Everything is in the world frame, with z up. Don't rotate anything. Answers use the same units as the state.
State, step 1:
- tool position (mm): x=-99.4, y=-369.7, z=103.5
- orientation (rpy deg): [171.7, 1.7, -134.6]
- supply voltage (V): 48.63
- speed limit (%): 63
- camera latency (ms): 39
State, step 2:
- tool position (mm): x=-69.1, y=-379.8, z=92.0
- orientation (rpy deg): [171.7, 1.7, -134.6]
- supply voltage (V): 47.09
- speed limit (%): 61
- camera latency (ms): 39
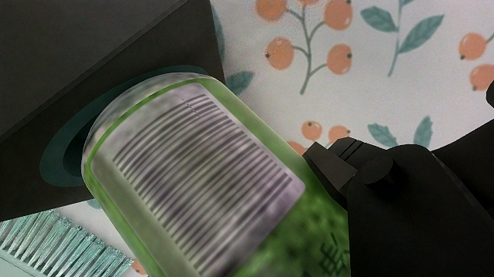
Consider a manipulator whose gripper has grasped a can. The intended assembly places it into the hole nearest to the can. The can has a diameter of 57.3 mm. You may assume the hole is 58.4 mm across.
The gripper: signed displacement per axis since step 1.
x=30.3, y=-10.1, z=-11.5

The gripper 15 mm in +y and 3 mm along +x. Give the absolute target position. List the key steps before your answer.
Now at x=-69.1, y=-379.8, z=92.0
Move by x=3.0, y=15.0, z=0.0
x: -69.1 + 3.0 = -66.1
y: -379.8 + 15.0 = -364.8
z: 92.0 + 0.0 = 92.0
Answer: x=-66.1, y=-364.8, z=92.0

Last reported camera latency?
39 ms
